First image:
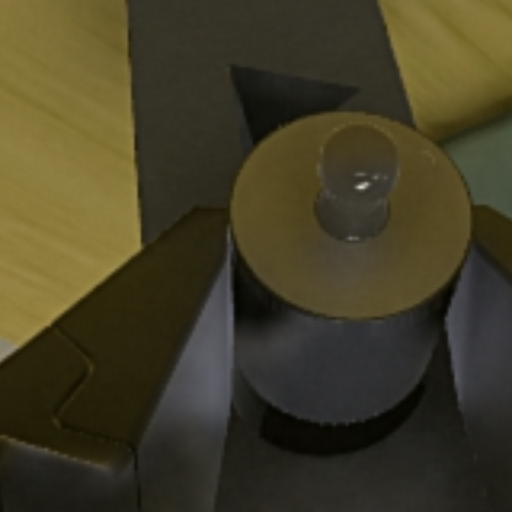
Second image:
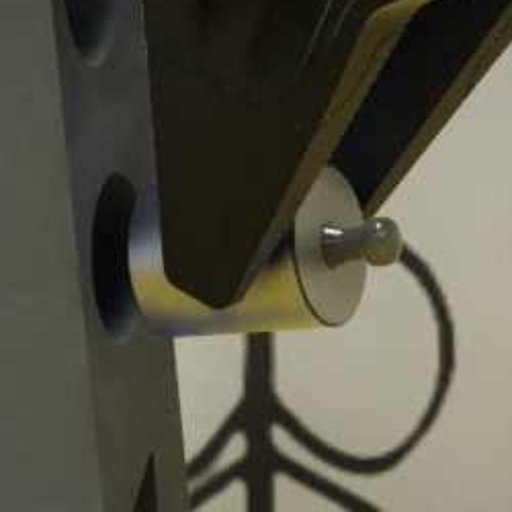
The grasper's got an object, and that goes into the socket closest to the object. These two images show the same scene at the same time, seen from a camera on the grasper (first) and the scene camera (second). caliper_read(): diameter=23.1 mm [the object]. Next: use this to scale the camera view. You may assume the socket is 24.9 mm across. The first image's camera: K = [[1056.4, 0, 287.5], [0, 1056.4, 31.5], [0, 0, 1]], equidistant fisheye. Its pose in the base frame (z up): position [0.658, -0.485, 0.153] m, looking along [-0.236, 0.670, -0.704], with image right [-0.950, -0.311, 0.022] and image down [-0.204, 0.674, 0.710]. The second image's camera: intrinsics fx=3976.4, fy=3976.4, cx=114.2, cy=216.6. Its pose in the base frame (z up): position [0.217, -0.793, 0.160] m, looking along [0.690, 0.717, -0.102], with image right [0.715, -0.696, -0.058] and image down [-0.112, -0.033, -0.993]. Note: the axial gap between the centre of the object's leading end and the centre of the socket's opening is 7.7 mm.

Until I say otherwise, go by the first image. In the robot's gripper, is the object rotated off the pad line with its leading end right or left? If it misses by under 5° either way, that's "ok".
ok

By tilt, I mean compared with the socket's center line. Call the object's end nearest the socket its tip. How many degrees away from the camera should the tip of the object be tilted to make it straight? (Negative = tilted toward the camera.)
-6°

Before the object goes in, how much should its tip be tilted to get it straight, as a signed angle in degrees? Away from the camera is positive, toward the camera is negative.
-6°

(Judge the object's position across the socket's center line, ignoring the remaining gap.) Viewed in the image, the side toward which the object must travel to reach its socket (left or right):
Left

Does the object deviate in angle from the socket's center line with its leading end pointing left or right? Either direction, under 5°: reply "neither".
Left

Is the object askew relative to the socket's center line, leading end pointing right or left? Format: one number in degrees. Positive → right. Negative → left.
-10
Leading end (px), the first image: [332, 329]
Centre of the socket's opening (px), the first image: [327, 361]
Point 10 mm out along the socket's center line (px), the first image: [316, 321]
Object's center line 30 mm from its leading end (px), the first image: [355, 191]
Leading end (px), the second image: [166, 258]
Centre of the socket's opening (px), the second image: [119, 257]
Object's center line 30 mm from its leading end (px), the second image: [351, 243]
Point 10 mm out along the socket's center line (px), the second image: [184, 256]
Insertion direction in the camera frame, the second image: [-0.95, 0.02, 0.32]
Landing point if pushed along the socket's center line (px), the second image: [116, 259]
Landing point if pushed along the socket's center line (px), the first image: [340, 359]

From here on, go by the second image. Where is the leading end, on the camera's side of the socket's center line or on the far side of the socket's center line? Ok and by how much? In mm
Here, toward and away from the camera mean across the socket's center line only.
Camera's side, 1.5 mm

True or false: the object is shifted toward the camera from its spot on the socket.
True
